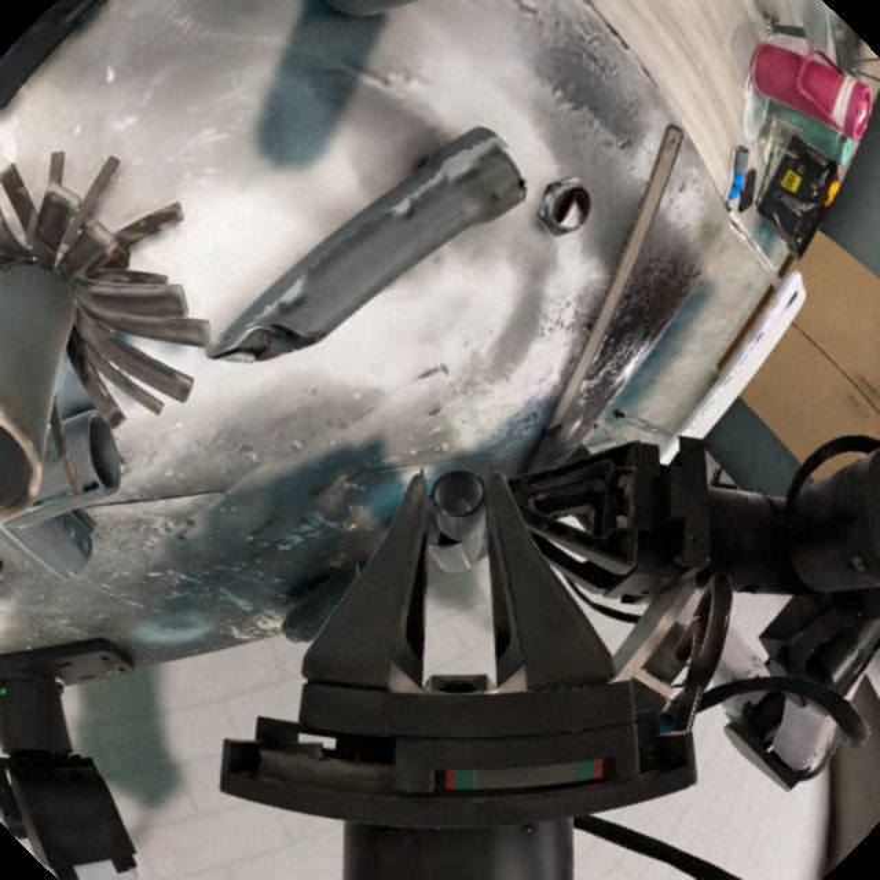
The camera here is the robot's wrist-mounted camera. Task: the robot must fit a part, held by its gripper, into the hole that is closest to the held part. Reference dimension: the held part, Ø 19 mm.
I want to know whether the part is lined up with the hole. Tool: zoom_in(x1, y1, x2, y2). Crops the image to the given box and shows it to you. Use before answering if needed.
zoom_in(380, 460, 550, 630)
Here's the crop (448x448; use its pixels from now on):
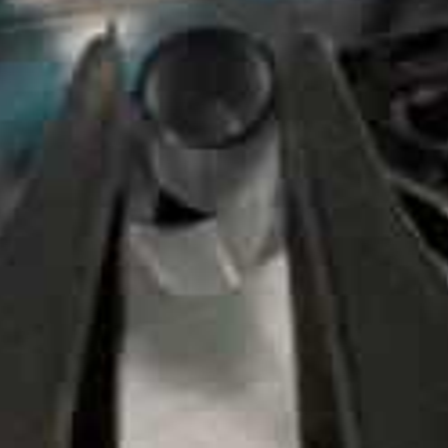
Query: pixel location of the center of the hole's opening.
[172, 153]
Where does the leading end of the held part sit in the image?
[215, 153]
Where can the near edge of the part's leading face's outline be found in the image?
[237, 209]
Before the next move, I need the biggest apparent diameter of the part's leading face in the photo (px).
125
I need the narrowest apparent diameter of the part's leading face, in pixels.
115
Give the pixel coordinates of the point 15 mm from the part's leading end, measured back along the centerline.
[210, 112]
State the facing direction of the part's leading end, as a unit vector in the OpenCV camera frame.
[0.09, 0.55, 0.83]
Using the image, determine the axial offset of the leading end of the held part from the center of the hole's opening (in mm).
12.7
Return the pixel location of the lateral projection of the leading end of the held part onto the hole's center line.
[160, 125]
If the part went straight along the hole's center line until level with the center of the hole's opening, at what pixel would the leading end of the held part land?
[223, 179]
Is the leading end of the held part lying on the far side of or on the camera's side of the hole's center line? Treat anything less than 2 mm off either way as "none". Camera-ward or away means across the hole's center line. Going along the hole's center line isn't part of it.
camera's side
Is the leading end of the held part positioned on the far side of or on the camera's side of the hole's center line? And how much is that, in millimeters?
7.5 mm to the camera's side
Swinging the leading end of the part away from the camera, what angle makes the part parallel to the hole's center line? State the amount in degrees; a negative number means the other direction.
1
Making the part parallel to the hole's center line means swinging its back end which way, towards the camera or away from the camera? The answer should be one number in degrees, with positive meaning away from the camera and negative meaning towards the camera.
-1
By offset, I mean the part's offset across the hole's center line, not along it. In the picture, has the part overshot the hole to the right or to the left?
It has overshot to the right.
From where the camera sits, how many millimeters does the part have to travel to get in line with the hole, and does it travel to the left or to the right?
6.4 mm, to the left
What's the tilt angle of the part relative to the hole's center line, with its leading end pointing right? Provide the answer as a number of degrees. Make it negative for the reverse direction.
-4
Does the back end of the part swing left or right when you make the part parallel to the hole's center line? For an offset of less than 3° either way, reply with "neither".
left
